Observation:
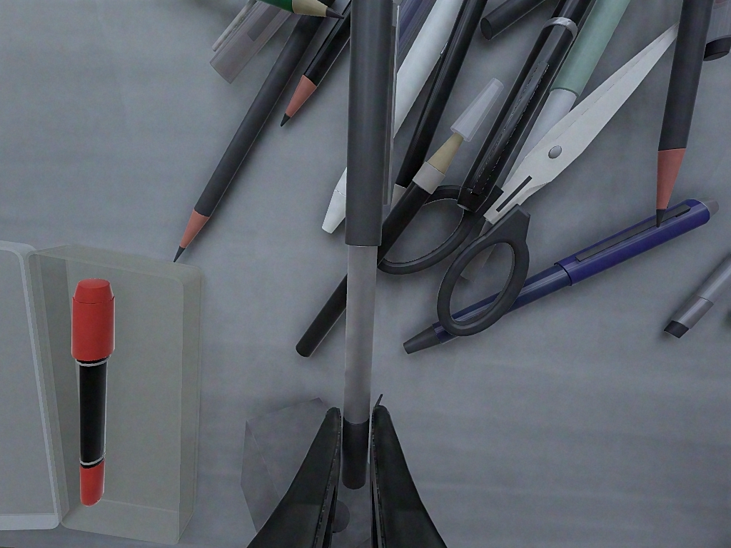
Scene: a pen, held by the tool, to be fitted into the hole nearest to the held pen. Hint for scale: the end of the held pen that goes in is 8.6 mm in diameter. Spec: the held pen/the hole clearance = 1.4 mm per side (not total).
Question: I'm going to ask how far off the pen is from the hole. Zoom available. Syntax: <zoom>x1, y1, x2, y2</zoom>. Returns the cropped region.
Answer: <zoom>270, 368, 450, 548</zoom>
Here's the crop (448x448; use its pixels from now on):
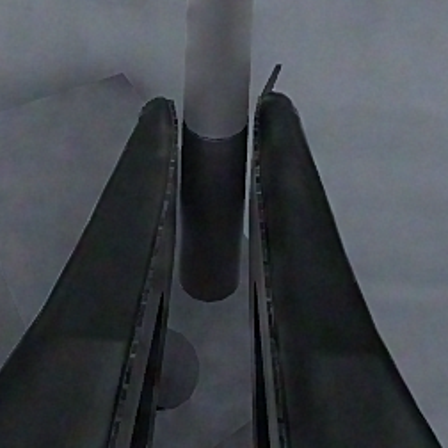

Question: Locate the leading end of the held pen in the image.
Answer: (209, 274)

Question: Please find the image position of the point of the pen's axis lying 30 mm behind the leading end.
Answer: (217, 72)

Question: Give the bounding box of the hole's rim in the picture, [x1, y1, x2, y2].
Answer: [121, 327, 199, 410]

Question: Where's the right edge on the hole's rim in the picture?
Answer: (199, 377)

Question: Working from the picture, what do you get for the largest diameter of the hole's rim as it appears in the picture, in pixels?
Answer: 84 px

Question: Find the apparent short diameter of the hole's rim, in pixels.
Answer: 77 px

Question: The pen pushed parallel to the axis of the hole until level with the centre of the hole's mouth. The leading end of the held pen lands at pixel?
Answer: (185, 386)

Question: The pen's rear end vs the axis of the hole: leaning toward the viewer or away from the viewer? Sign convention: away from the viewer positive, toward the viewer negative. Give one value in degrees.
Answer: 4

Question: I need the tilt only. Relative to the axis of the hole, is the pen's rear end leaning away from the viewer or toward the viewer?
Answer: Away

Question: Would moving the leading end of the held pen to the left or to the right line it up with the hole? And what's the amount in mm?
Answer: Left, 3.9 mm

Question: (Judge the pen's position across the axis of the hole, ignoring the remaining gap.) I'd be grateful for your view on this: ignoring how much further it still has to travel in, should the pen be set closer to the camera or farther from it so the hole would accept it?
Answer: farther

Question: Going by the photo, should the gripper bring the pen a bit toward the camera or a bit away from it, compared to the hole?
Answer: A bit away from the camera, 1.7 mm.

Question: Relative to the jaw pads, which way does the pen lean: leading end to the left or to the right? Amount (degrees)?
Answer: 0 degrees

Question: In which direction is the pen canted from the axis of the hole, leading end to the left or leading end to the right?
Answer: Right

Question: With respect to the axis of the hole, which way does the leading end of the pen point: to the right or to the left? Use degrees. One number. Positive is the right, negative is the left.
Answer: 9

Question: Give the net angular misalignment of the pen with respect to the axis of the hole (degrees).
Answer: 9 degrees
